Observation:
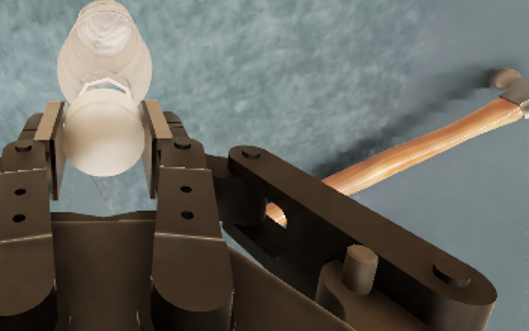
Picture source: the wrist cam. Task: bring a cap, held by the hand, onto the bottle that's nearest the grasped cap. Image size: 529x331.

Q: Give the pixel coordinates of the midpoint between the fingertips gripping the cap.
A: (103, 129)
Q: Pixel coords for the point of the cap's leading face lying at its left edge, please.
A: (64, 124)
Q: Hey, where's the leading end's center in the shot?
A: (103, 124)
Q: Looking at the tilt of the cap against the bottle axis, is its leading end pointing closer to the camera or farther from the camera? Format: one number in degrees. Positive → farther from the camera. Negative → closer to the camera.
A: -3.3
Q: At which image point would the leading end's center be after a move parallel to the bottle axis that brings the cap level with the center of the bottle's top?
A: (103, 114)
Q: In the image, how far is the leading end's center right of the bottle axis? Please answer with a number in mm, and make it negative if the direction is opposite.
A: -0.4
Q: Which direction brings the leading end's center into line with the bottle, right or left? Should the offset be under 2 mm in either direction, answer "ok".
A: ok
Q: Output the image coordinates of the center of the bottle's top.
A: (104, 106)
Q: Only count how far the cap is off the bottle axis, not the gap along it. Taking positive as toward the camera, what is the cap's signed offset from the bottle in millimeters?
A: -3.7 mm
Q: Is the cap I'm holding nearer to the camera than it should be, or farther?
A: It's farther than it should be.
